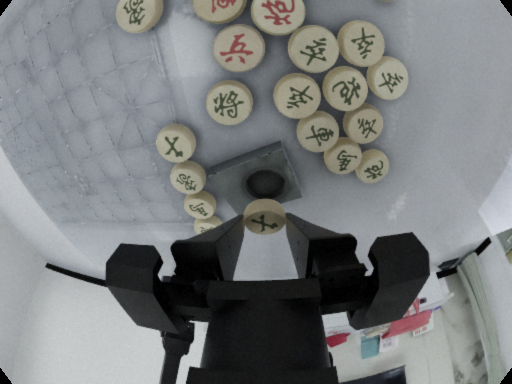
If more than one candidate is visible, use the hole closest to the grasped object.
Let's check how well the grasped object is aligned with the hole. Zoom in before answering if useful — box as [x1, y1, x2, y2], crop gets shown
[200, 140, 300, 240]
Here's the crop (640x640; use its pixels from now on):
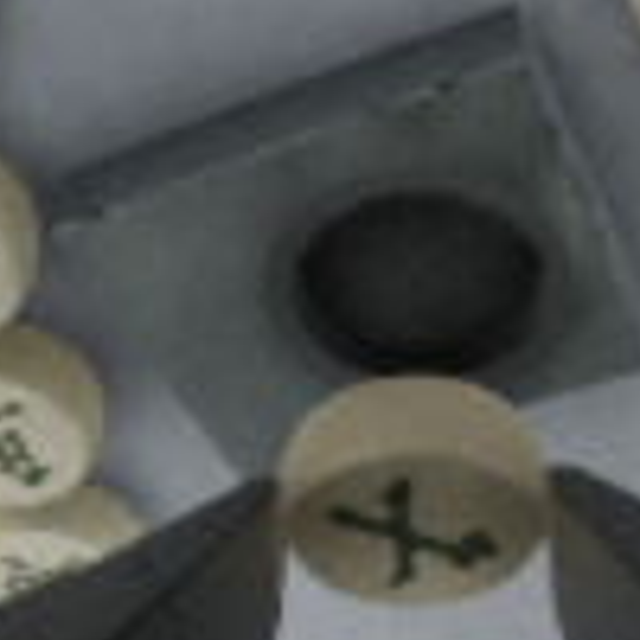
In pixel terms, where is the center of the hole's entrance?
(419, 293)
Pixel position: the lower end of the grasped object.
(413, 459)
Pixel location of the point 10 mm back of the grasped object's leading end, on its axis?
(414, 516)
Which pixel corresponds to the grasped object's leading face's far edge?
(414, 536)
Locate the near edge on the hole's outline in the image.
(418, 191)
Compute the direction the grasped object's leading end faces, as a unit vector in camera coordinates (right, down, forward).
[0.02, -0.70, 0.72]
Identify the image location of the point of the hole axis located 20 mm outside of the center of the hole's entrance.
(420, 388)
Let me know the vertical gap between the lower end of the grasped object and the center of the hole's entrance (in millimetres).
28.6 mm
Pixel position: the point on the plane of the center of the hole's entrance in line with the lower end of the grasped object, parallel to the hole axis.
(413, 318)
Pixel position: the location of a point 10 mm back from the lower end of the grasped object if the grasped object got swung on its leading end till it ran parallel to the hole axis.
(413, 515)
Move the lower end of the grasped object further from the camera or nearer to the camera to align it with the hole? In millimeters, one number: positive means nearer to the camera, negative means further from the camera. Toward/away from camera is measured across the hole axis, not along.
5.2
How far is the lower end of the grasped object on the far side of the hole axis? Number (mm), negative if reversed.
5.2
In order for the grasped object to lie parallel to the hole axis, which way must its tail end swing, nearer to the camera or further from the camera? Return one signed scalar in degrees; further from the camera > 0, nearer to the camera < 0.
-1
